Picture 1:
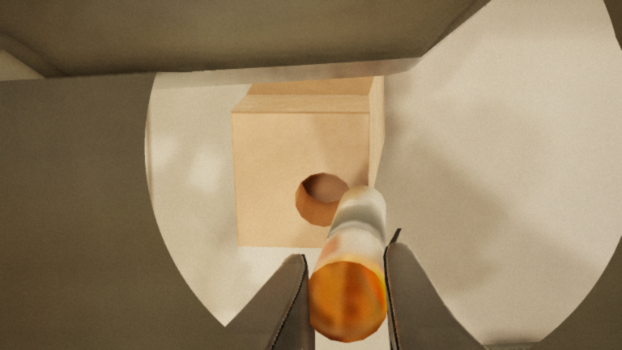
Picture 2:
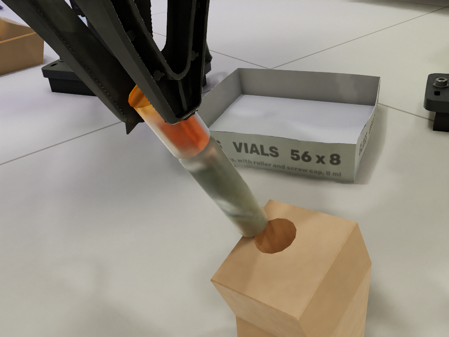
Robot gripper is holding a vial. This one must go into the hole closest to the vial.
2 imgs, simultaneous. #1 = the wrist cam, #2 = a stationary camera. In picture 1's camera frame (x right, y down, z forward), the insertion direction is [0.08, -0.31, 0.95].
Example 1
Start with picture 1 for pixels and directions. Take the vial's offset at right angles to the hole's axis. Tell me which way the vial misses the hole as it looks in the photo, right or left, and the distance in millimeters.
Right, 12.3 millimeters
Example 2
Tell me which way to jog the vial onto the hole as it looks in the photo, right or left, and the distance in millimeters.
Left, 12.3 millimeters
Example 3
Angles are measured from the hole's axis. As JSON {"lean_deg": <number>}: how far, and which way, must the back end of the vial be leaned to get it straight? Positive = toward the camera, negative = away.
{"lean_deg": -8.1}
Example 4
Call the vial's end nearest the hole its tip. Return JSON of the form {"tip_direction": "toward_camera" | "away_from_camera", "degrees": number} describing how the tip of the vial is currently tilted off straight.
{"tip_direction": "away_from_camera", "degrees": 8.1}
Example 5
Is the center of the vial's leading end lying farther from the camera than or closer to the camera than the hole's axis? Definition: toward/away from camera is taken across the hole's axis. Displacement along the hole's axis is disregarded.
farther
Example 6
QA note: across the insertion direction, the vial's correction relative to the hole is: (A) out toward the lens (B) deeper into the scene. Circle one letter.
A
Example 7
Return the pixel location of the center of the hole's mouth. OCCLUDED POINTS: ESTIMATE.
(323, 200)
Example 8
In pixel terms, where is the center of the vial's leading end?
(362, 207)
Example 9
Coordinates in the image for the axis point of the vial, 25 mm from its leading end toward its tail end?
(358, 227)
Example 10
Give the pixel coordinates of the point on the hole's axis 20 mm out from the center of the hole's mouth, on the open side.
(319, 224)
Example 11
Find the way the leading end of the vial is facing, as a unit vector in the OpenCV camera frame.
[0.12, -0.17, 0.98]
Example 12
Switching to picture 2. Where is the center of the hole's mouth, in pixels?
(274, 235)
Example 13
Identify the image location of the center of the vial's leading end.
(253, 223)
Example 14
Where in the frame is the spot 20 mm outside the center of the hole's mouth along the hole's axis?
(257, 202)
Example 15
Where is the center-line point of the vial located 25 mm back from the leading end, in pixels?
(227, 189)
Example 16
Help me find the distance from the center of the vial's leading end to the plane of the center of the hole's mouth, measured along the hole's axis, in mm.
1.1
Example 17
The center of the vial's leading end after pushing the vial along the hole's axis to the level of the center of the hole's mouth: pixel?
(254, 224)
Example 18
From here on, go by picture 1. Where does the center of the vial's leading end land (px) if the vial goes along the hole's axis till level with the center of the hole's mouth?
(362, 206)
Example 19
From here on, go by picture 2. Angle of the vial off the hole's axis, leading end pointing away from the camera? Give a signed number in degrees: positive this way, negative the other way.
6.9
